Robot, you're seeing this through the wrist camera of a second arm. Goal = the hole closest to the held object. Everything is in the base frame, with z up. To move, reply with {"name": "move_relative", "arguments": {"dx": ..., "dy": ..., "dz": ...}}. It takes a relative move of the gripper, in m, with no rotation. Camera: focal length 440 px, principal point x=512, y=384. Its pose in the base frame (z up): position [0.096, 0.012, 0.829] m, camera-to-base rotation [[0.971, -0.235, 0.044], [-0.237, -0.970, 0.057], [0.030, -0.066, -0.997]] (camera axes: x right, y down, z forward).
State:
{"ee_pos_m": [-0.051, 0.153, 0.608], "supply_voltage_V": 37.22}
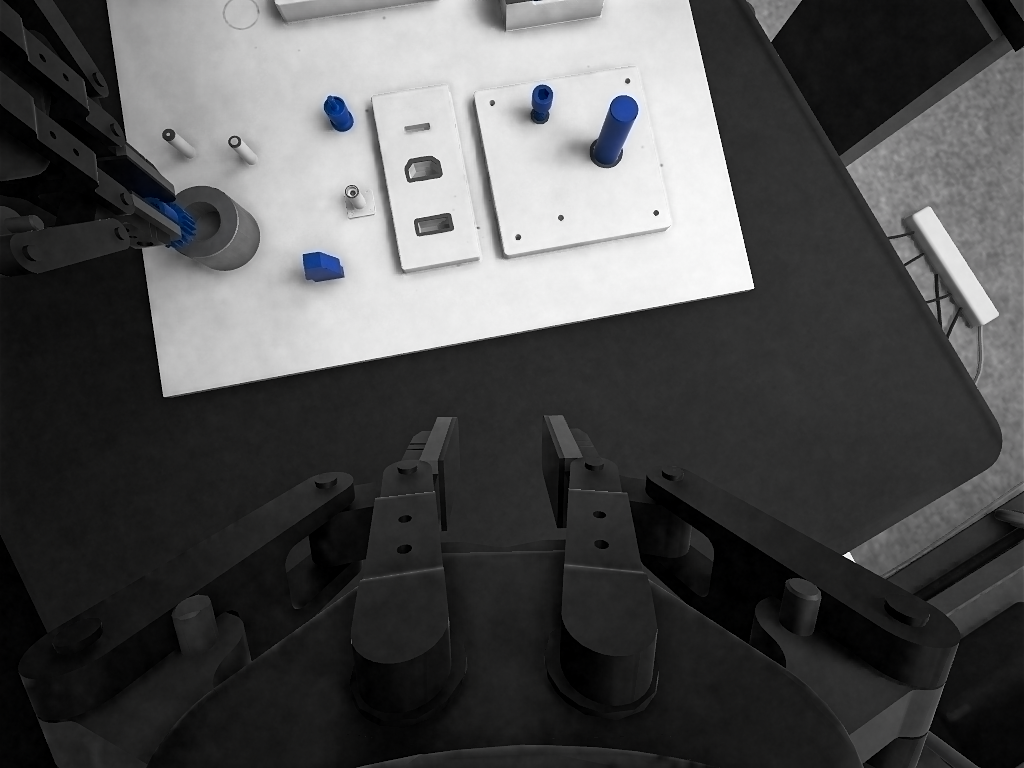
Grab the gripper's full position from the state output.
[-0.051, 0.153, 0.608]

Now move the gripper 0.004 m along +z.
{"name": "move_relative", "arguments": {"dx": 0.000, "dy": 0.000, "dz": 0.004}}
